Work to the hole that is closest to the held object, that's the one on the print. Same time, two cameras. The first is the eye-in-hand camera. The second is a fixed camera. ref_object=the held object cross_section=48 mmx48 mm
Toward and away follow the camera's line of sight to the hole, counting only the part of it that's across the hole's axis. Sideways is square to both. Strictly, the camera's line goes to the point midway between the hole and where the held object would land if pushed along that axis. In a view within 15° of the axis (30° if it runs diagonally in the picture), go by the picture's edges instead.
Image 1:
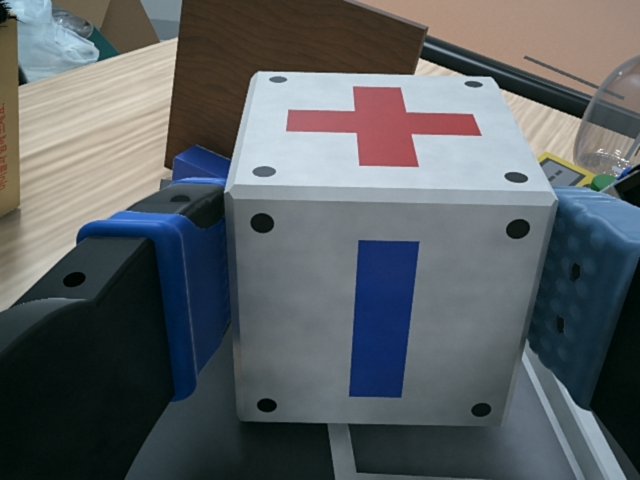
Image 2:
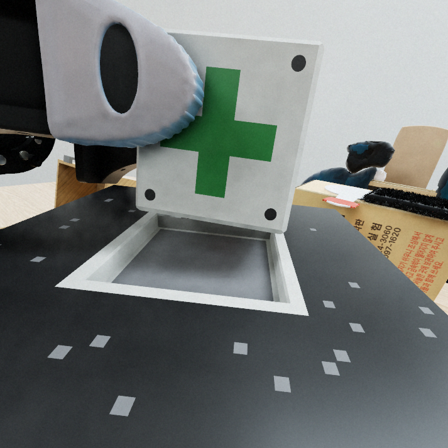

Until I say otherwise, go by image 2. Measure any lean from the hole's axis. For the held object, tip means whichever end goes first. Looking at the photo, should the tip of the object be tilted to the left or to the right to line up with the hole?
To the right.
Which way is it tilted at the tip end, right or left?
left
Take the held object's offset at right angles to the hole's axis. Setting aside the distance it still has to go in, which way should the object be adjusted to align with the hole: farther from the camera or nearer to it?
Nearer
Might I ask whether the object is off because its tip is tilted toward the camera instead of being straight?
Yes
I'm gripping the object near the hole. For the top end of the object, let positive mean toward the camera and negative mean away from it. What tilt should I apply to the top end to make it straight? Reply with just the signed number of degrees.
11
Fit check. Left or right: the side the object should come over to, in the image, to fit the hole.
Left
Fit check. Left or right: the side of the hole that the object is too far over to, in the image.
Right
